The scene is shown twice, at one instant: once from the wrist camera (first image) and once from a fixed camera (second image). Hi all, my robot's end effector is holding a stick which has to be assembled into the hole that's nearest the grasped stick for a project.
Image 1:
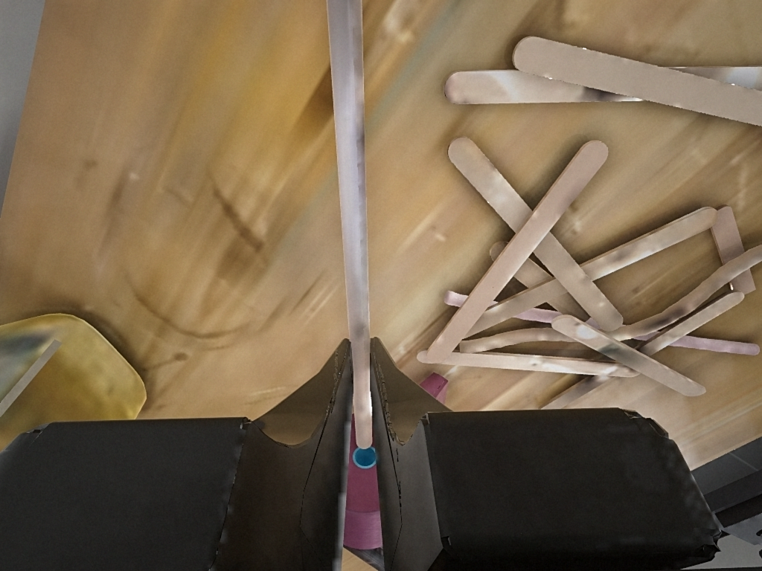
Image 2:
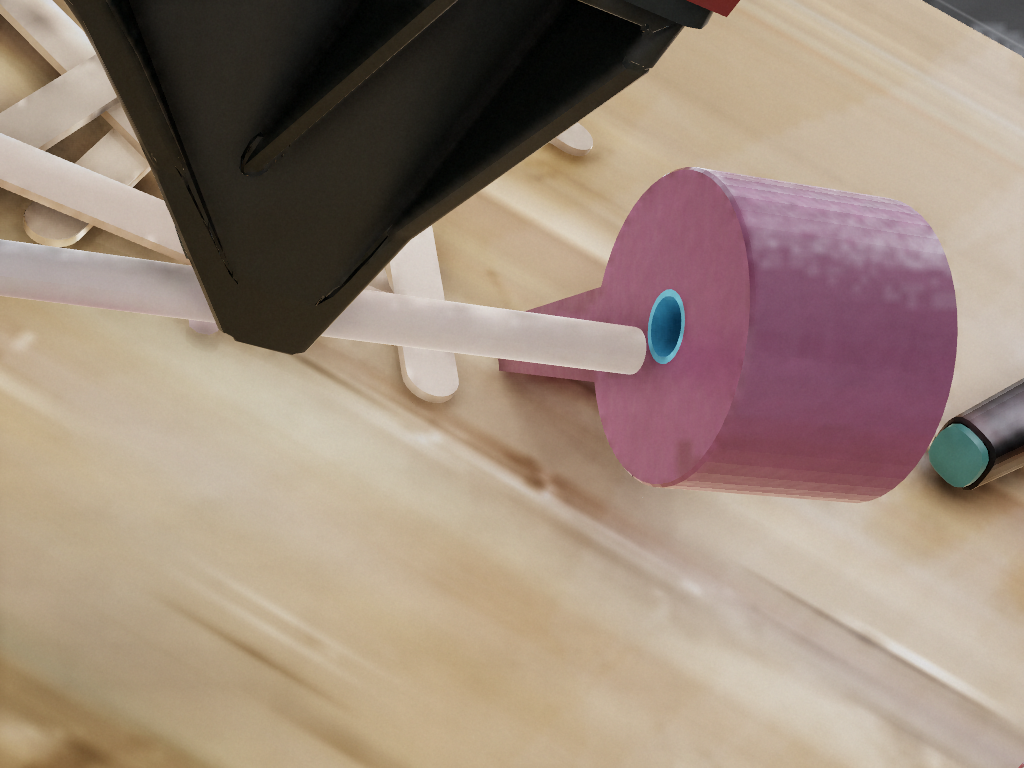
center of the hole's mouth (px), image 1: (365, 456)
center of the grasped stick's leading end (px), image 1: (364, 442)
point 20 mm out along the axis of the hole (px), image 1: (364, 428)
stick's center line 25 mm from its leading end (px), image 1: (362, 407)
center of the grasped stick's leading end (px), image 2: (635, 351)
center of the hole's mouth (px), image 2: (665, 326)
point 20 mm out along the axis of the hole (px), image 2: (541, 311)
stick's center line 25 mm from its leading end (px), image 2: (481, 330)
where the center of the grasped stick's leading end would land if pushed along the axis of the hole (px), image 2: (652, 353)
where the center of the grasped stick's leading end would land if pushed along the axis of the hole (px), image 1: (364, 445)
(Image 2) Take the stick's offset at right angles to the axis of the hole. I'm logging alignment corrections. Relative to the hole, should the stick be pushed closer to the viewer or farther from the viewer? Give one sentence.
It should be pushed closer to the viewer.
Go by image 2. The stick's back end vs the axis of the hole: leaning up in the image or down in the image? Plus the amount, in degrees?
up, 1 deg
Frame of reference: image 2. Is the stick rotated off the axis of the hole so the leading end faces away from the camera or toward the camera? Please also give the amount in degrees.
away, 2 deg
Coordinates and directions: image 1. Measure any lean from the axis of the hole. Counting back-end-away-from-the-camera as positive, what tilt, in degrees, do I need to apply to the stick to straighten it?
2 degrees
